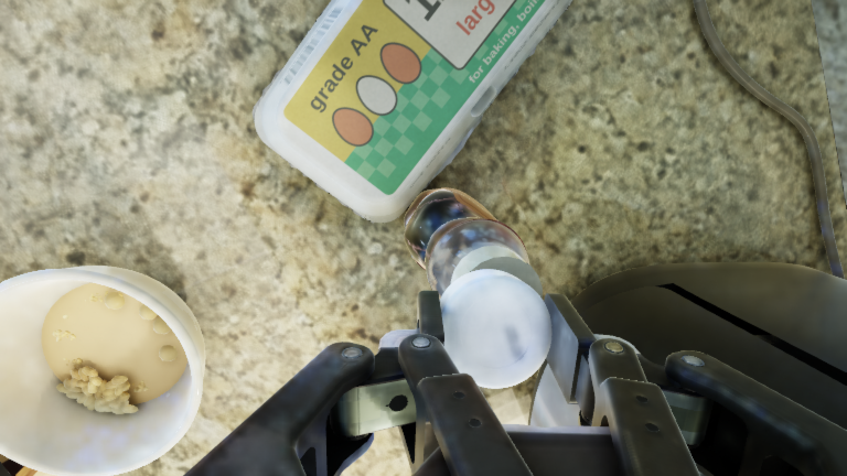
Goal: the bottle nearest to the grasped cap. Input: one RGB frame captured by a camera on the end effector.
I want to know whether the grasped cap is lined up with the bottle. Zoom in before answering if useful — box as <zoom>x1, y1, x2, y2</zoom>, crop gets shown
<zoom>400, 230, 620, 450</zoom>
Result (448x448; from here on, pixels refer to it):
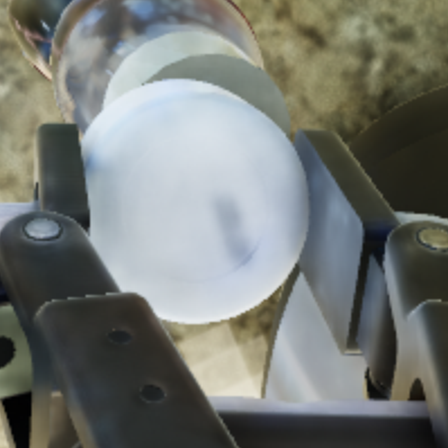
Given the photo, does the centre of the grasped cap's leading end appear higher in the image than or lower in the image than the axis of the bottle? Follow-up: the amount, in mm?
5.2 mm lower
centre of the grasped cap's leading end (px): (178, 188)
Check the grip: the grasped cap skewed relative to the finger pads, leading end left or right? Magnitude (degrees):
1 degree right
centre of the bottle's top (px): (204, 138)
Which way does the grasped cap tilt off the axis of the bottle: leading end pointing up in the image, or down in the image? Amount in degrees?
15 degrees down
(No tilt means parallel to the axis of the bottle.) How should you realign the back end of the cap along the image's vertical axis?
Tilt it down
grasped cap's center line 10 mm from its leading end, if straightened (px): (193, 212)
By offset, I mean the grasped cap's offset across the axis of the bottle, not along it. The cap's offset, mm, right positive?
-7.9 mm
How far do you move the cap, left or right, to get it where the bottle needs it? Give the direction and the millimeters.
7.9 mm right
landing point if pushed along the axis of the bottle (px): (164, 165)
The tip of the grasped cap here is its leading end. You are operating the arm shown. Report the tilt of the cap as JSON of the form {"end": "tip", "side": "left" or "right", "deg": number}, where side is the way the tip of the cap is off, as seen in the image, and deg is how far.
{"end": "tip", "side": "right", "deg": 7}
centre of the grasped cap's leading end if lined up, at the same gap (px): (220, 160)
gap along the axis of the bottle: 10.7 mm
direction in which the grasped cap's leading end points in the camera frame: [0.00, 0.01, 1.00]
